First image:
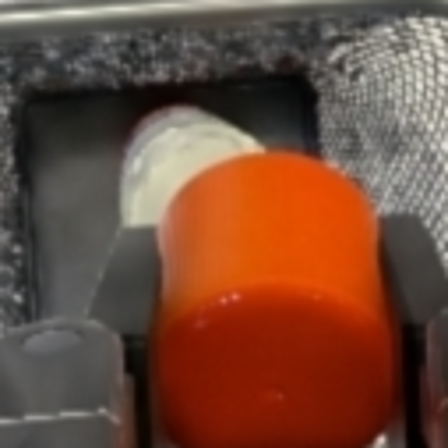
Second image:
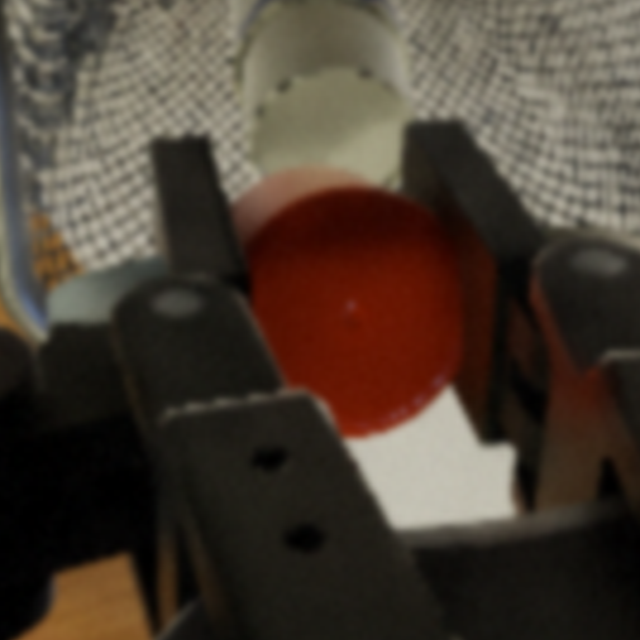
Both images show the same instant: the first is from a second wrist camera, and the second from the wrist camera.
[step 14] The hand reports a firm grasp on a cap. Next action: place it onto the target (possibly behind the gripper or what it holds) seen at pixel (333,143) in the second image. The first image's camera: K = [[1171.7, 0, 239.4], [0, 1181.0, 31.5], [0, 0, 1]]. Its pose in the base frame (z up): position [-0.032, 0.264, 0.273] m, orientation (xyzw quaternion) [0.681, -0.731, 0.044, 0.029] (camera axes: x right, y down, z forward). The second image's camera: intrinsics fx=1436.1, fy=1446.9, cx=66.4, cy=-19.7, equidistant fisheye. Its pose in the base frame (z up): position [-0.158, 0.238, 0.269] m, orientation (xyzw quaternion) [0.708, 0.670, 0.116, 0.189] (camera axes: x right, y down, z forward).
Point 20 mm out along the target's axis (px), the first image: (224, 241)
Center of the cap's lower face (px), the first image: (268, 246)
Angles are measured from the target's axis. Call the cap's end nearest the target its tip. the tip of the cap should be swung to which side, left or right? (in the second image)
right
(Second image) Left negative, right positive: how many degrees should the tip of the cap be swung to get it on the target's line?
10°
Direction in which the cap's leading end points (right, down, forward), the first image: [0.00, -0.44, 0.90]
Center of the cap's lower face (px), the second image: (312, 278)
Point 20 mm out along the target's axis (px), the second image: (344, 228)
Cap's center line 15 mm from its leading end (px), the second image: (336, 300)
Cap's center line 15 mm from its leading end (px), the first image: (271, 330)
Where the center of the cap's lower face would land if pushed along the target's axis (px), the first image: (242, 214)
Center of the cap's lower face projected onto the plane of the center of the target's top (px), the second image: (299, 147)
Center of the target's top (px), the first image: (211, 220)
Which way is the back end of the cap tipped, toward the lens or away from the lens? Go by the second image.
Toward the lens
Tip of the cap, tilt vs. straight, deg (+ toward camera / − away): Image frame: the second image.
-27°
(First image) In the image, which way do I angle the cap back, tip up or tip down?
Tip down
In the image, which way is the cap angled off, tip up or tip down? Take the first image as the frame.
Tip up
